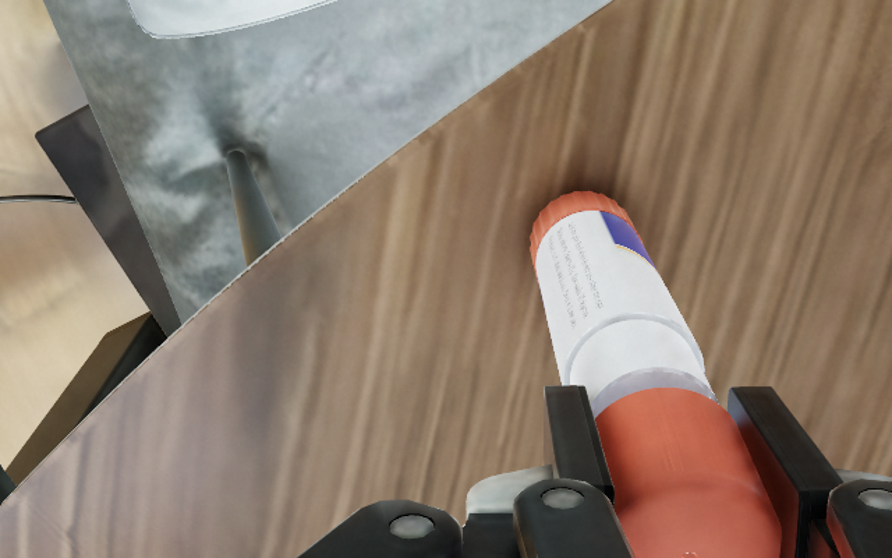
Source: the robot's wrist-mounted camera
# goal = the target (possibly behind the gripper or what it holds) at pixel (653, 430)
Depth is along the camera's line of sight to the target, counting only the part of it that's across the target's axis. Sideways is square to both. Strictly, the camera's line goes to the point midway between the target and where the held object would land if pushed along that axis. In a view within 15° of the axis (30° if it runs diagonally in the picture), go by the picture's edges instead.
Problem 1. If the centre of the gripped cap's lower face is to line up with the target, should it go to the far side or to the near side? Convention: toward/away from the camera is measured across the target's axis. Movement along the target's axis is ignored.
near side
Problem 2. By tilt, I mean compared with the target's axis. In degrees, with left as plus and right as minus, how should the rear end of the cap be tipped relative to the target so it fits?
-2°
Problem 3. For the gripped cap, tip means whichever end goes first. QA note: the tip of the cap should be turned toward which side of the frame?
Left
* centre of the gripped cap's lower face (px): (660,460)
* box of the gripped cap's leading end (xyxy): [578, 386, 744, 529]
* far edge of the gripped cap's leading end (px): (685,525)
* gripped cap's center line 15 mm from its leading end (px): (676,514)
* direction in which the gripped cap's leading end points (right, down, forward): [0.04, -0.36, 0.93]
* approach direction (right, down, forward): [0.00, -0.36, 0.93]
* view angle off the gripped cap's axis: 33°
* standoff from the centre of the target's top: 4.7 mm
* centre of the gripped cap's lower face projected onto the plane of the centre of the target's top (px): (655,445)
